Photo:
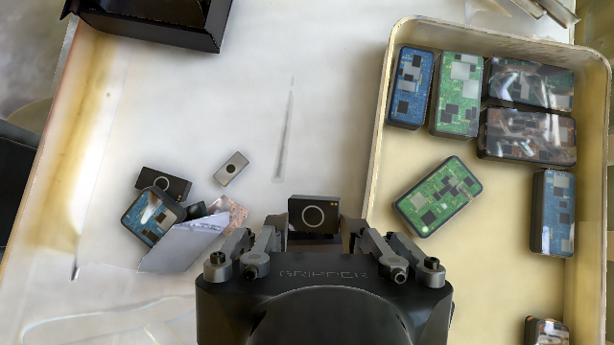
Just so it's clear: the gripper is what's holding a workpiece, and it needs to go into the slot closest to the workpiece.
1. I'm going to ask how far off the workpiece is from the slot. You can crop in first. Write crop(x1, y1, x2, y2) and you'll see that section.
crop(260, 160, 370, 270)
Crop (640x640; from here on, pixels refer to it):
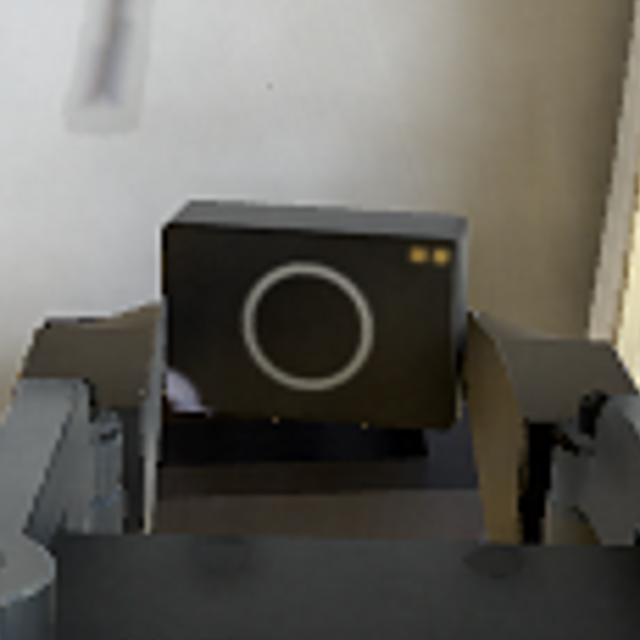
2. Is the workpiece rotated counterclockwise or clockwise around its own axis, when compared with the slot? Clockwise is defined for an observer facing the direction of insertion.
Clockwise
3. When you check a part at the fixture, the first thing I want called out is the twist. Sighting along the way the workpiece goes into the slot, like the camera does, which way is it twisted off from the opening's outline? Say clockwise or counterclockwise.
clockwise
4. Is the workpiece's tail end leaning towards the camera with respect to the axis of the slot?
No
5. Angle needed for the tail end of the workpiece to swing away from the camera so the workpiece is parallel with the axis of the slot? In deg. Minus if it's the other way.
-4
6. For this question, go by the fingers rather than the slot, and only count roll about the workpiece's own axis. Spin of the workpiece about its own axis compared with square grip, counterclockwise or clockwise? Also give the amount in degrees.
Clockwise, 13°
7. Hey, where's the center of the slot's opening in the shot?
[276, 441]
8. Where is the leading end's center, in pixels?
[315, 406]
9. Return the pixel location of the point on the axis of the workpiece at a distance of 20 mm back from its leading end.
[316, 249]
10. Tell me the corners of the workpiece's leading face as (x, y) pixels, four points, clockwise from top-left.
[184, 379], [466, 401], [456, 434], [162, 410]
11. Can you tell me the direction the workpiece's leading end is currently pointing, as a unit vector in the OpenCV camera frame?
[0.00, 0.98, 0.20]
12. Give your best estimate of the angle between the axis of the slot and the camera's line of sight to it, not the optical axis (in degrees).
63°
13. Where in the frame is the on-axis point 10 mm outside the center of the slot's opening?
[274, 366]
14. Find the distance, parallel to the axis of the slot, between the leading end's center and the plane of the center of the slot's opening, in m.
0.0048 m
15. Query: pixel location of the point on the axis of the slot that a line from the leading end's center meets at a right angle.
[275, 405]
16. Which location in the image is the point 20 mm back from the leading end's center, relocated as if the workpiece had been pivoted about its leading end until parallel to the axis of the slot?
[312, 253]
